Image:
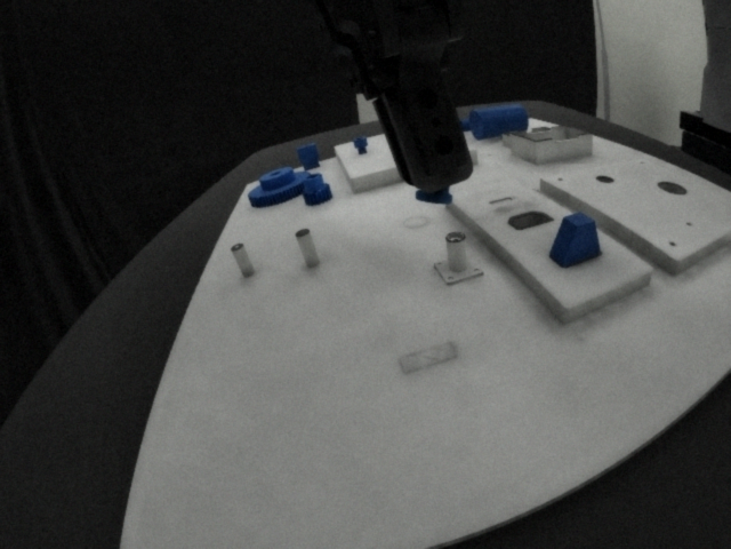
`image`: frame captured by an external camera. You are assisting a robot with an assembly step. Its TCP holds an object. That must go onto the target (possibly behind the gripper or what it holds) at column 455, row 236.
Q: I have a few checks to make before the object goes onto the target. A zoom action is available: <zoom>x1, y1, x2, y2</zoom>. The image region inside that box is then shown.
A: <zoom>370, 160, 490, 280</zoom>
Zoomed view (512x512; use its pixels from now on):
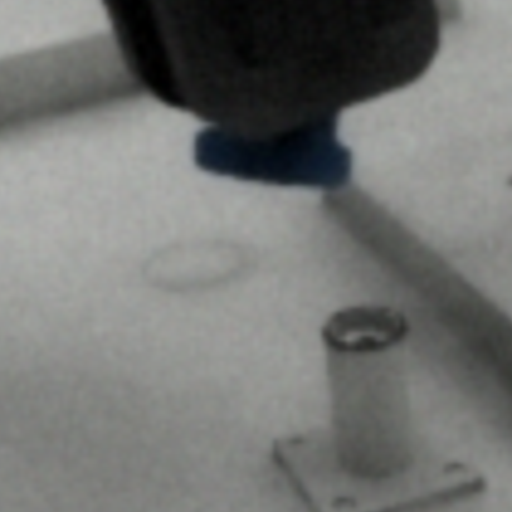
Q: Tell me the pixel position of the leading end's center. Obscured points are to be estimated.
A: [271, 174]
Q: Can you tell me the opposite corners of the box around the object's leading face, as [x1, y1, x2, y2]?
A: [192, 161, 349, 189]
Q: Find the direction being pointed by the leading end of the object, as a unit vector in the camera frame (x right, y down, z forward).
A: [-0.07, 0.93, 0.35]
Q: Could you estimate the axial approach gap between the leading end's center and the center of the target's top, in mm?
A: 18
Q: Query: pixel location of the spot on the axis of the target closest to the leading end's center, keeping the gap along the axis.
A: [346, 156]
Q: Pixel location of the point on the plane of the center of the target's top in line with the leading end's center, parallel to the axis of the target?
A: [293, 344]
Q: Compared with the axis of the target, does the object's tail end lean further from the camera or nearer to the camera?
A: further
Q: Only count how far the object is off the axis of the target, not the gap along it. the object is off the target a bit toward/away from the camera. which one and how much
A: toward, 2 mm
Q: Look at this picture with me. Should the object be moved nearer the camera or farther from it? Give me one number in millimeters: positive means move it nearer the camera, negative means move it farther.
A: -2 mm
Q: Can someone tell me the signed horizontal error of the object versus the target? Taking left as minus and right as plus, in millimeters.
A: -7 mm
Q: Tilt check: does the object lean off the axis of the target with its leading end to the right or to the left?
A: left
